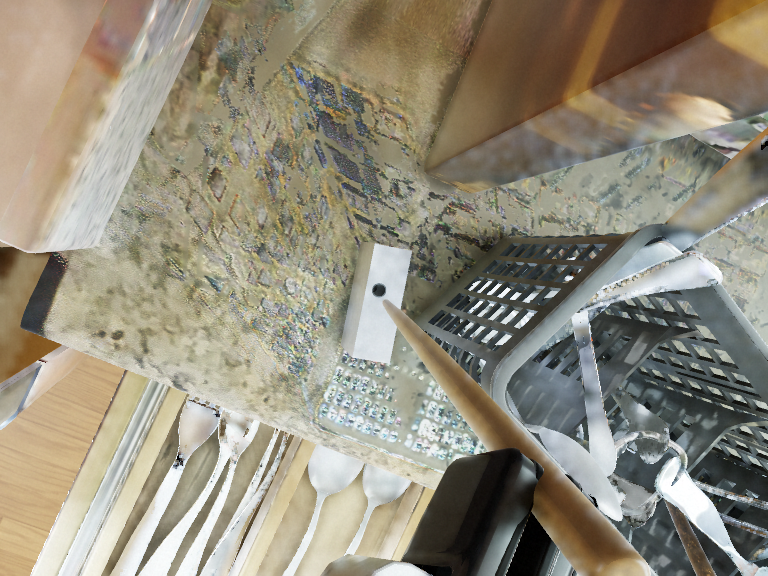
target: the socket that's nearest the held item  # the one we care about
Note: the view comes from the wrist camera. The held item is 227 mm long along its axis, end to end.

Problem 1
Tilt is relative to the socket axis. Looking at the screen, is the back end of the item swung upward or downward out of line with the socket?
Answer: downward
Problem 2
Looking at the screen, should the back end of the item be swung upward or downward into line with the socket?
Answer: upward
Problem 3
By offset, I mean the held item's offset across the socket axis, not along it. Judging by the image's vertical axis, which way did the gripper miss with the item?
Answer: Down
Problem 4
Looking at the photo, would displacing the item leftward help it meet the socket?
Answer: No
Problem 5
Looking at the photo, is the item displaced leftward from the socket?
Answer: Yes
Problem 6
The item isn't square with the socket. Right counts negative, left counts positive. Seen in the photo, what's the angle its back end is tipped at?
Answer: 4°
